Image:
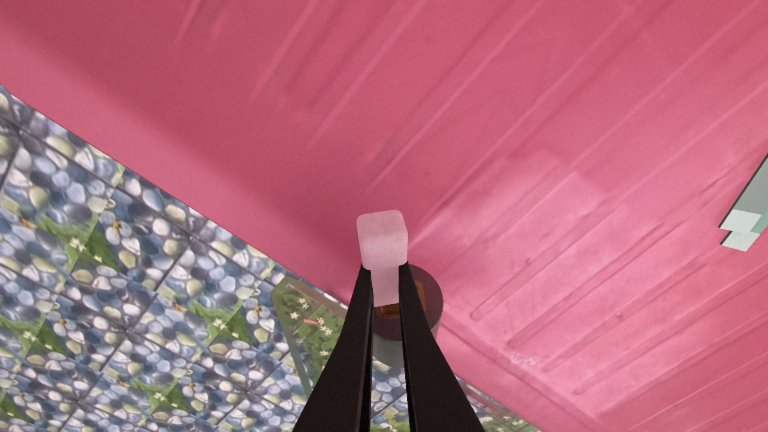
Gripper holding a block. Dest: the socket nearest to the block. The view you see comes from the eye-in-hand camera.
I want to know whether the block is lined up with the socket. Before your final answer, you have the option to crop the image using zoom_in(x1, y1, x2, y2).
zoom_in(310, 190, 460, 340)
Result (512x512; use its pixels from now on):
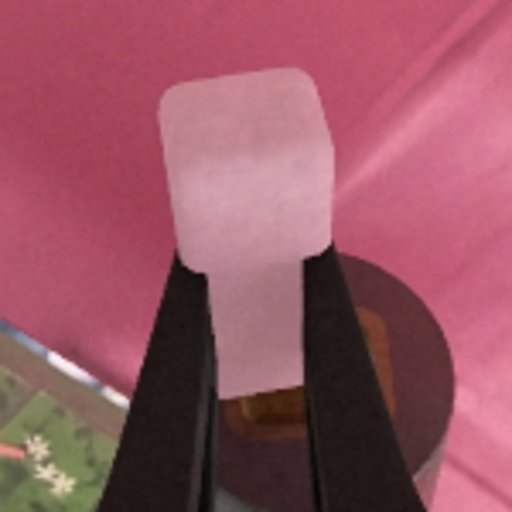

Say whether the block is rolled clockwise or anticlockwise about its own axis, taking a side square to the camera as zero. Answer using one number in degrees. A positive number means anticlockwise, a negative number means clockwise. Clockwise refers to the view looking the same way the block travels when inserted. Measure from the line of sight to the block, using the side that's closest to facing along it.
7

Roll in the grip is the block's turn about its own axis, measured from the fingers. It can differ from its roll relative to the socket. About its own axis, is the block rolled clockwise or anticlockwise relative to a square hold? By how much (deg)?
Anticlockwise, 9°

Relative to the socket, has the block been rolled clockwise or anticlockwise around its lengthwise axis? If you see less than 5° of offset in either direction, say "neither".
Anticlockwise

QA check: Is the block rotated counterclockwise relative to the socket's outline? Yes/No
Yes

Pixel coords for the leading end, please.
(257, 352)

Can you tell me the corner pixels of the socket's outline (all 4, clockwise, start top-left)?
(239, 322), (369, 318), (380, 421), (240, 426)

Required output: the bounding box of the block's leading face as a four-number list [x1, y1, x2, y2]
[192, 300, 326, 407]

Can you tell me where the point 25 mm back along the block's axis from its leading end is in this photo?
(251, 249)

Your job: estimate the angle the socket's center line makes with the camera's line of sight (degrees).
27°

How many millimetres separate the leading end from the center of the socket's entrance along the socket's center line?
6.9 mm

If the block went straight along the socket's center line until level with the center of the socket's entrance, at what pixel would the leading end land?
(259, 375)

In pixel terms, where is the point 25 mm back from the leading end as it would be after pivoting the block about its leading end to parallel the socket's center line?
(250, 248)

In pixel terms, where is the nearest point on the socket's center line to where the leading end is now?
(307, 346)
